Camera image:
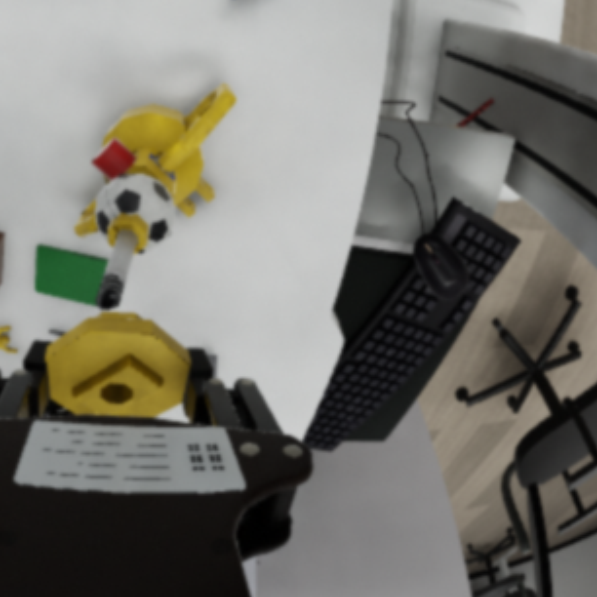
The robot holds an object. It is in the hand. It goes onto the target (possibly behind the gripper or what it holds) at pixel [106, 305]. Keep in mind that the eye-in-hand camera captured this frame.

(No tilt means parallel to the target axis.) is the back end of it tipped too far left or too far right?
right
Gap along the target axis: 16.7 mm
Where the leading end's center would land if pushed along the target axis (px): (125, 311)

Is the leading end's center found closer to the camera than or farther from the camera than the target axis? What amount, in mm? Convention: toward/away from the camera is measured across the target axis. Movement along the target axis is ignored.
0.5 mm farther
